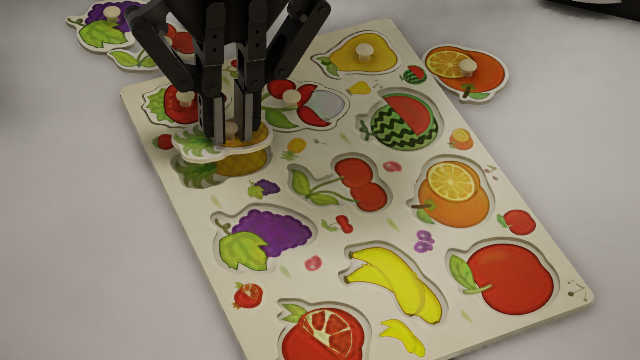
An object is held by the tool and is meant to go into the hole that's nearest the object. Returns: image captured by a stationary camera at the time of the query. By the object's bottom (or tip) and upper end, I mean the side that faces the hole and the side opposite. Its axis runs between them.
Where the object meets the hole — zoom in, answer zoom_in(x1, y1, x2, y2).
zoom_in(120, 50, 320, 250)
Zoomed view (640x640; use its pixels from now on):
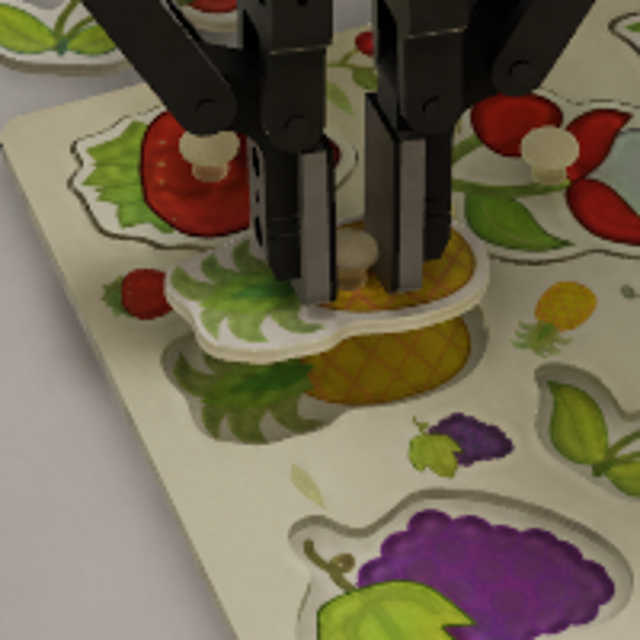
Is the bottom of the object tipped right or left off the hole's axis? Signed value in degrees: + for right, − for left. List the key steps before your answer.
Bottom at x=332, y=287
10 mm back along its center line: x=333, y=249
If it were straight, that would be at x=331, y=253
The difference has a component of 2.5 px right
At about 4.82 px/mm, that's 2.5 / 4.82 = 0.5 mm
Its upper end leans asin(0.5 / 10) = 3° that way, so its bottom points left
Answer: -3
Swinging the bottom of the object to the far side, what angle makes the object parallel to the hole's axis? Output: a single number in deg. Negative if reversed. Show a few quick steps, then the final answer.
Bottom at x=332, y=287
10 mm back along its center line: x=333, y=249
If it were straight, that would be at x=331, y=253
The difference has a component of 4.8 px to the far side
At about 3.4 px/mm, that's 4.8 / 3.4 = 1.4 mm
Its upper end leans asin(1.4 / 10) = 8° that way, so its bottom points to the near side
Answer: +8
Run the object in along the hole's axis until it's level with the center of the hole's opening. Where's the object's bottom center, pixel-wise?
x=335, y=354
